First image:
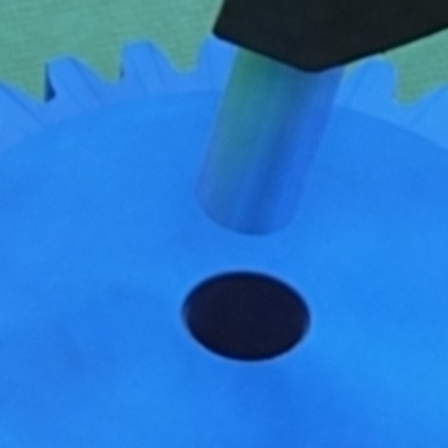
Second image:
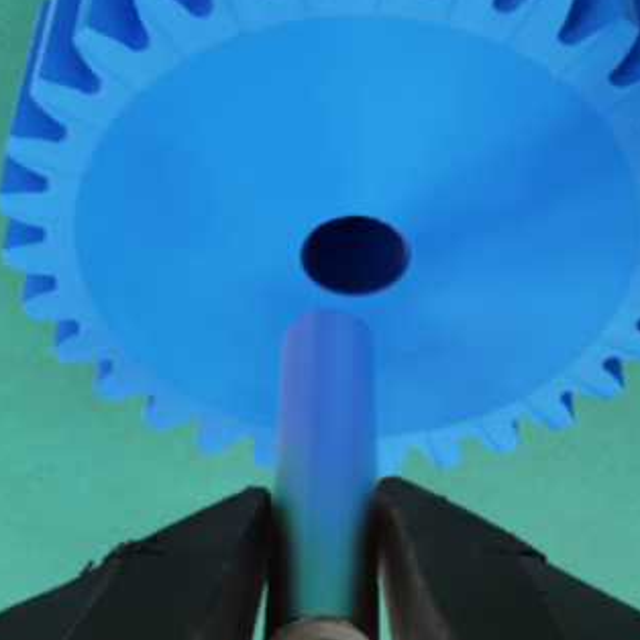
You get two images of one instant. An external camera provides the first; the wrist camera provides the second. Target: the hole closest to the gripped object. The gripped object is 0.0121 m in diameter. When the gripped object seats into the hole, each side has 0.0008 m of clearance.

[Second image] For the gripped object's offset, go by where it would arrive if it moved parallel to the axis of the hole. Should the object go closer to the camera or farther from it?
Closer
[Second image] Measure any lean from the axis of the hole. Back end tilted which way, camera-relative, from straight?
Toward the camera.
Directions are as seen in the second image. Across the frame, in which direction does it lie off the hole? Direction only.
left
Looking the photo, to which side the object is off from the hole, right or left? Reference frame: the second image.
Left
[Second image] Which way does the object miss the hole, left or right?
left
